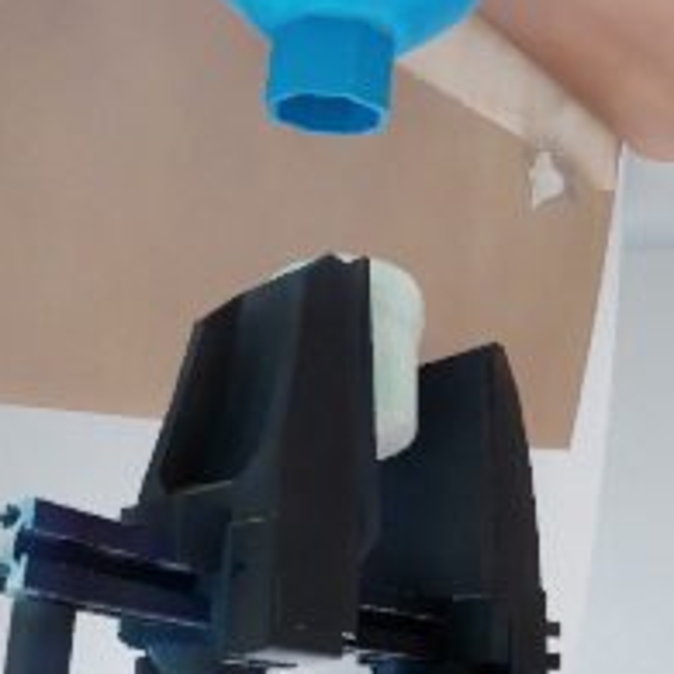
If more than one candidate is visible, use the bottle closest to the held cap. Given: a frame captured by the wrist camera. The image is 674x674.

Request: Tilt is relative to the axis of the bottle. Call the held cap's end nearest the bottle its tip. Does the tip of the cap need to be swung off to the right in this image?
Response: Yes.
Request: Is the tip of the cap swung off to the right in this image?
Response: No.
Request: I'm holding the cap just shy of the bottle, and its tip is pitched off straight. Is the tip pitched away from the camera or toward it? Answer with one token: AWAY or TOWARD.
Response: AWAY
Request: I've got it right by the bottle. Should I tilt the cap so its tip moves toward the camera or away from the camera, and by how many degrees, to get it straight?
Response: Tip toward the camera, 25.7°
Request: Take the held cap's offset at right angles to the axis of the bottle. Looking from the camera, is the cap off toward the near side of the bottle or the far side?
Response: Far side
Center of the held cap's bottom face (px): (338, 300)
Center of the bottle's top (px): (327, 114)
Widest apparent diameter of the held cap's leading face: 165 px
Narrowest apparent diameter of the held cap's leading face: 90 px
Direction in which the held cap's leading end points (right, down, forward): [-0.02, -0.87, 0.49]
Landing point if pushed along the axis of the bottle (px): (357, 126)
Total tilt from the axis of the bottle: 26.6°
